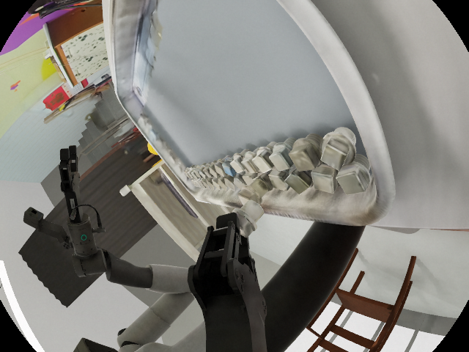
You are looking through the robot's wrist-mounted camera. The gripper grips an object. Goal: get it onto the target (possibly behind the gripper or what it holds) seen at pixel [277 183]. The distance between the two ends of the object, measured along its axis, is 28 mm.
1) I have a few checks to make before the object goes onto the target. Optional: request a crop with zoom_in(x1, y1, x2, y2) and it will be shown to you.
zoom_in(220, 160, 320, 260)
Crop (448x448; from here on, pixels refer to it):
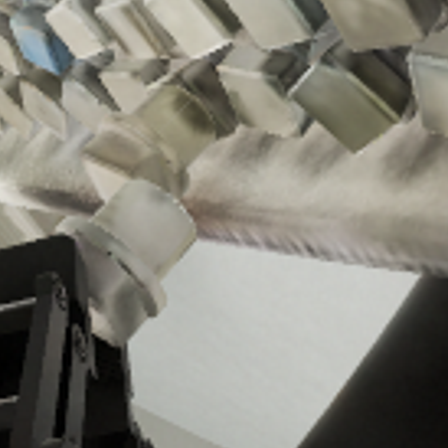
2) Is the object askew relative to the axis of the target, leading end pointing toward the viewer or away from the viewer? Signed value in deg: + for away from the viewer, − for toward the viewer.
0
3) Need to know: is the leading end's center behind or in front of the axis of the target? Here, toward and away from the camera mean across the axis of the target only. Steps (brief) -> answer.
Leading end at (162, 209), target at (255, 105)
Gap along the axis ≈ 31.9 mm
Pushed straight on, it lands at (250, 113)
Its miss has a component of 8.9 px away from the viewer
Scale that way ≈ 2.3 px/mm
Offset = 8.9 / 2.3 = 3.9 mm
Answer: Behind
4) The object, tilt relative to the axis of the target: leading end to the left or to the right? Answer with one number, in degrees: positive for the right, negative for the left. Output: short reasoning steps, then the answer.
Leading end at (162, 209)
20 mm back along its center line: (101, 277)
If it were straight, that would be at (99, 275)
The difference has a component of 3.0 px to the right
At about 4.92 px/mm, that's 3.0 / 4.92 = 0.6 mm
Its rear end leans asin(0.6 / 20) = 2° that way, so its leading end points to the left
Answer: -2
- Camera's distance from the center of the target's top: 18.4 cm
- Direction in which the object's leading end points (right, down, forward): [0.66, -0.63, 0.41]
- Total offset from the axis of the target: 3.9 mm
